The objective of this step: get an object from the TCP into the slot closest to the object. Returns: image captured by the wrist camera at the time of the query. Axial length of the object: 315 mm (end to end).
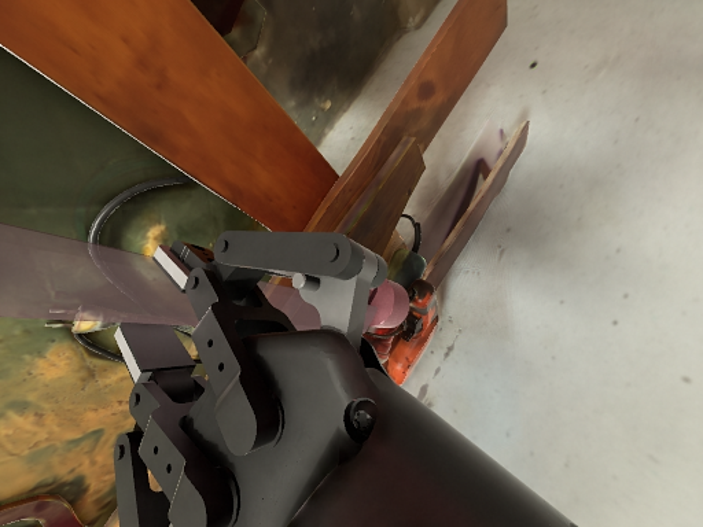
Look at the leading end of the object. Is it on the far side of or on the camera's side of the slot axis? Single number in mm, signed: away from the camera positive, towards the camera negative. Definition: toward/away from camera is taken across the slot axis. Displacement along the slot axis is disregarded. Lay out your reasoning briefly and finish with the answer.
Leading end at (371, 320), slot at (370, 300)
Gap along the axis ≈ 0.8 mm
Pushed straight in, it lands at (371, 320)
Its miss has a component of 4.5 px towards the camera
Scale that way ≈ 0.76 px/mm
Offset = 4.5 / 0.76 = 5.9 mm
So: -5.9
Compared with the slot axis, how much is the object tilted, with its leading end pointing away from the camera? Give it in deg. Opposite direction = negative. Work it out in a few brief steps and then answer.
If it were straight, the object would be seen about 29° from end-on
It's seen about 29° from end-on
Its tail end leans 29 - 29 = 0°
So: 0
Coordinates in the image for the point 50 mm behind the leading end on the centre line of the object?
(346, 317)
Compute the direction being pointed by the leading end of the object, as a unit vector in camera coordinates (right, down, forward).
[0.54, 0.23, 0.81]
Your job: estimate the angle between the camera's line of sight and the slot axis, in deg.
30°
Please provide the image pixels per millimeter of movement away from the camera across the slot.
0.7
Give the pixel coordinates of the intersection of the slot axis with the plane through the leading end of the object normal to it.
(370, 299)
